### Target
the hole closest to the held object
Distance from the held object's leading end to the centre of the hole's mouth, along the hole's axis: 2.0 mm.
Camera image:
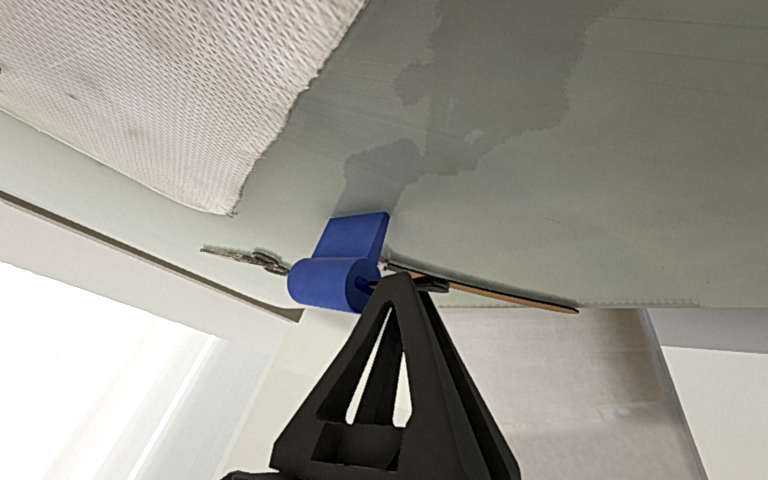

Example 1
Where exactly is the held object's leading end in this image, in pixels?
(374, 286)

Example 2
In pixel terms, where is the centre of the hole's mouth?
(364, 285)

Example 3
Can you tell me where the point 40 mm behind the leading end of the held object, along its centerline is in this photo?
(445, 284)

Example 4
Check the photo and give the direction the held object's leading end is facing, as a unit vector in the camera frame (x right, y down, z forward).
[-0.79, 0.12, 0.60]

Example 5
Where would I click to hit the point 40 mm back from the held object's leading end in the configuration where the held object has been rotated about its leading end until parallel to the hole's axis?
(444, 292)

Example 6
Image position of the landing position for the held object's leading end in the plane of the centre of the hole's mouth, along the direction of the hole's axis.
(371, 285)

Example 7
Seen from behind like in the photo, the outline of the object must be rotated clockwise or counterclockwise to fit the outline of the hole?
clockwise

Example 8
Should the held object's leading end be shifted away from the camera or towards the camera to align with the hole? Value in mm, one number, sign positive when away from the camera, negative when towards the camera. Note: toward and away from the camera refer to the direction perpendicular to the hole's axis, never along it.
-4.9

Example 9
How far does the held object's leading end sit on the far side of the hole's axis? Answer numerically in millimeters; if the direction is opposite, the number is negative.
4.9

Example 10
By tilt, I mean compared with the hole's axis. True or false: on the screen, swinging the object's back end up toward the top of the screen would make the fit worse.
True

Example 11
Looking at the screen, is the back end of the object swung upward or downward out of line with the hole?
upward

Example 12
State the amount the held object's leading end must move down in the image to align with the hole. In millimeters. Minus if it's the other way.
0.3

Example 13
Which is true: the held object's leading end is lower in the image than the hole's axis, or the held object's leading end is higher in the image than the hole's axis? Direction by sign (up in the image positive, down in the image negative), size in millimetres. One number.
0.3

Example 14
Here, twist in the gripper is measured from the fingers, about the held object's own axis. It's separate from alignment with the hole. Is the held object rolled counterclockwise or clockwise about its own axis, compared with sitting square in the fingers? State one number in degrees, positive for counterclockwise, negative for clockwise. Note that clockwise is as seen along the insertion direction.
8
